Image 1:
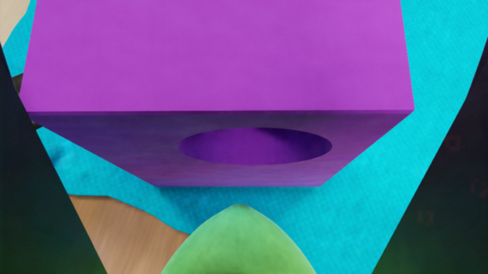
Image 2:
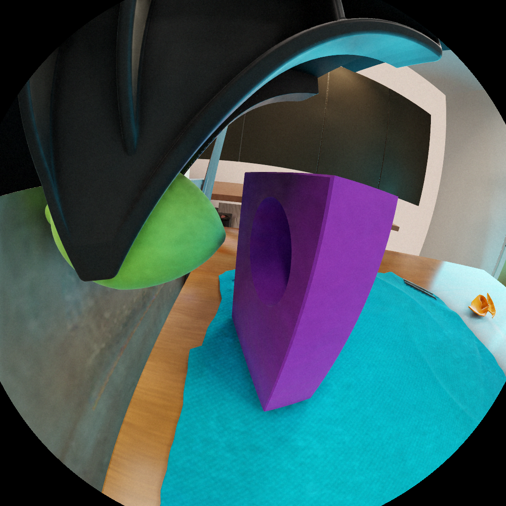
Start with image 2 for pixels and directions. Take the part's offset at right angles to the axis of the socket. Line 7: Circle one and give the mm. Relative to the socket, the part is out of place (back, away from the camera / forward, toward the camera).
Back, away from the camera, 2 mm
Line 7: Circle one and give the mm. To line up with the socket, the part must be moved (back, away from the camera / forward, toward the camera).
Forward, toward the camera, 2 mm
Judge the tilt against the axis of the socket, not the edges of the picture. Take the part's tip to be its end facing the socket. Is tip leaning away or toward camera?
away
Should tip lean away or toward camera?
toward
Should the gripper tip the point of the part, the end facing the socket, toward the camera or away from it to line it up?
Toward the camera
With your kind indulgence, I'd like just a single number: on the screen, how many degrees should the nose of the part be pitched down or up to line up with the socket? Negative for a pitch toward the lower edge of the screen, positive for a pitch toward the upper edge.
+8.5°
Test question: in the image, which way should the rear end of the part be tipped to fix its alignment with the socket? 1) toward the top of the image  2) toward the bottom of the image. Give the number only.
2
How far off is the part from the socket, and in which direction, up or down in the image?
5 mm up
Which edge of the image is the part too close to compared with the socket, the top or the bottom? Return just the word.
top
